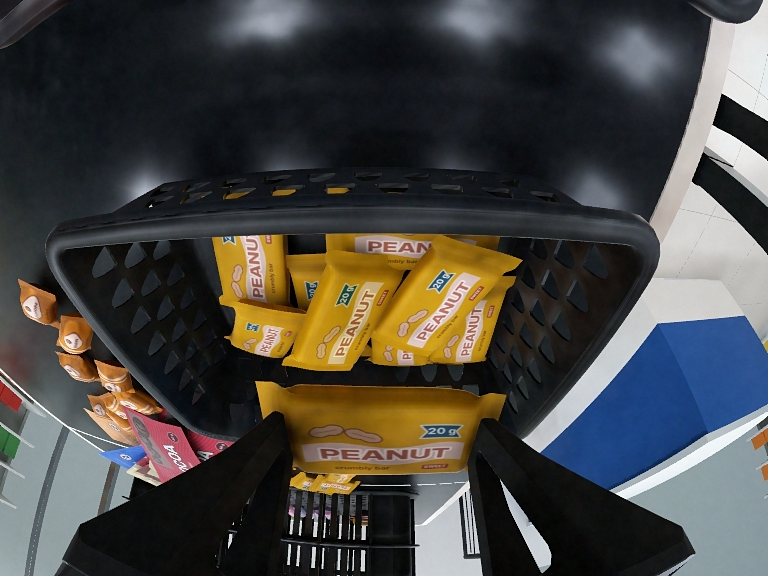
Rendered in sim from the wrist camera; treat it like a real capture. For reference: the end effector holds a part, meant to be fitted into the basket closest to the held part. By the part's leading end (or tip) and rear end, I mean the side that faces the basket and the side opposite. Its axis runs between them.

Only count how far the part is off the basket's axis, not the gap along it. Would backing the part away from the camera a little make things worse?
No
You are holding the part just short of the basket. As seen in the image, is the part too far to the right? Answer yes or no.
Yes
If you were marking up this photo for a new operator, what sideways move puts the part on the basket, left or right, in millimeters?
Left, 16.7 mm
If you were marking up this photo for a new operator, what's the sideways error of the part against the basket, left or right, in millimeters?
Right, 16.7 mm
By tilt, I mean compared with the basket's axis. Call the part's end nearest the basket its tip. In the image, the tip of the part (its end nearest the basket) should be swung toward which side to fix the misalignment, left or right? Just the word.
left
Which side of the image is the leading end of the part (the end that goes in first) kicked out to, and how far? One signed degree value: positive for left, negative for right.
-2°
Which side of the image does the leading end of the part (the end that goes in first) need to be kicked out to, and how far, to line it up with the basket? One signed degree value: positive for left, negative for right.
2°
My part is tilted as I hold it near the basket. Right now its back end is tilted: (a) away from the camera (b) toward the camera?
b
